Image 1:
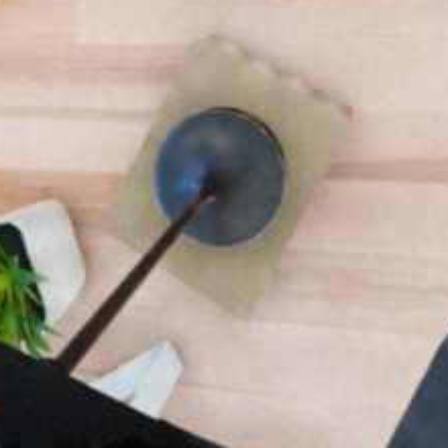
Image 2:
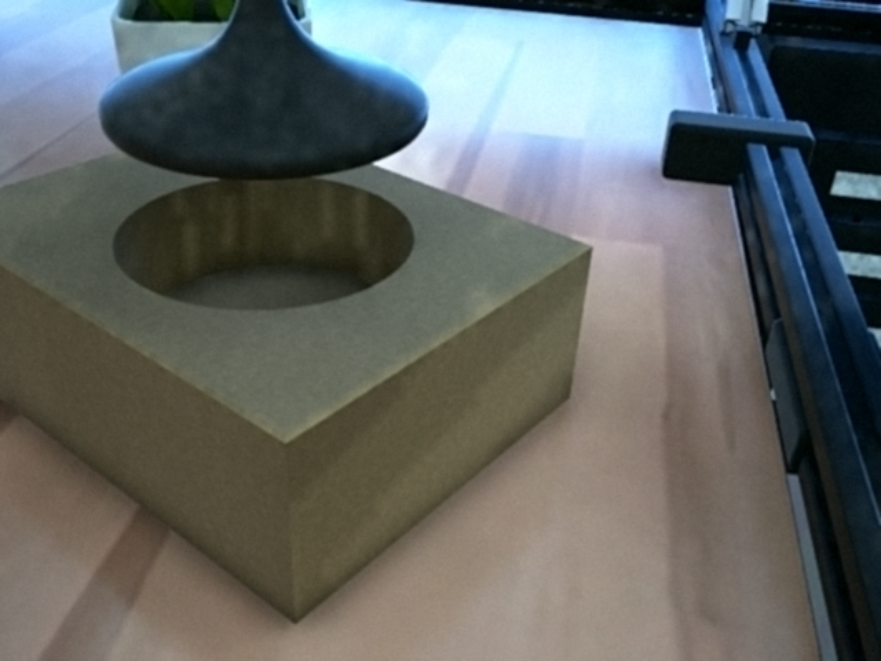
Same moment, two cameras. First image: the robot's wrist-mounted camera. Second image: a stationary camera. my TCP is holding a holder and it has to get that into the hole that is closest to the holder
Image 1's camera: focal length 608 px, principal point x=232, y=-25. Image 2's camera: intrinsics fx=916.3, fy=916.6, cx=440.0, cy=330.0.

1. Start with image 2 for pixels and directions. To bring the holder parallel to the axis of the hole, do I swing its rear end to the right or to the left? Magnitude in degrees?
1 deg right
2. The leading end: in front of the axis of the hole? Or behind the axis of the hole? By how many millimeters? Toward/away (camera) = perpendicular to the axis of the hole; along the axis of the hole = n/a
4.5 mm in front
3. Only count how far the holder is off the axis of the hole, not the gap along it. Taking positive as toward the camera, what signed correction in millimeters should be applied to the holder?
-4.5 mm
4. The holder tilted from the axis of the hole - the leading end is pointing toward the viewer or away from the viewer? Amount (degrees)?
1 deg away
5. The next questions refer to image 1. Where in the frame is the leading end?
x=218, y=176
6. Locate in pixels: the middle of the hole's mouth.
x=225, y=169
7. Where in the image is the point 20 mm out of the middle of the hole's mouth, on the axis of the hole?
x=217, y=177
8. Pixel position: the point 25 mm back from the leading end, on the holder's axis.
x=208, y=189
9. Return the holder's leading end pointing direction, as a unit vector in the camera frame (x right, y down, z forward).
[0.18, 0.07, 0.98]
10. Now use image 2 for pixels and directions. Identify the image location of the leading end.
x=268, y=115
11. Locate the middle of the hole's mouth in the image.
x=267, y=233
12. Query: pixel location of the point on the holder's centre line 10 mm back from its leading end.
x=265, y=69
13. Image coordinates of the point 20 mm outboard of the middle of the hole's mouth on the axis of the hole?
x=262, y=154
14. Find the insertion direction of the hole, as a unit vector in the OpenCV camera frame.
[-0.05, 0.84, 0.54]
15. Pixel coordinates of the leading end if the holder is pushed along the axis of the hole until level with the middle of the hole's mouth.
x=275, y=241
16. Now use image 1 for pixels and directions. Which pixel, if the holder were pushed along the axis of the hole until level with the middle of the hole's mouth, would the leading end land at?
x=231, y=163
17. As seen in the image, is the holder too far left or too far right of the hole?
Too far right
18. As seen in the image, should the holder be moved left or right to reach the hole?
Left
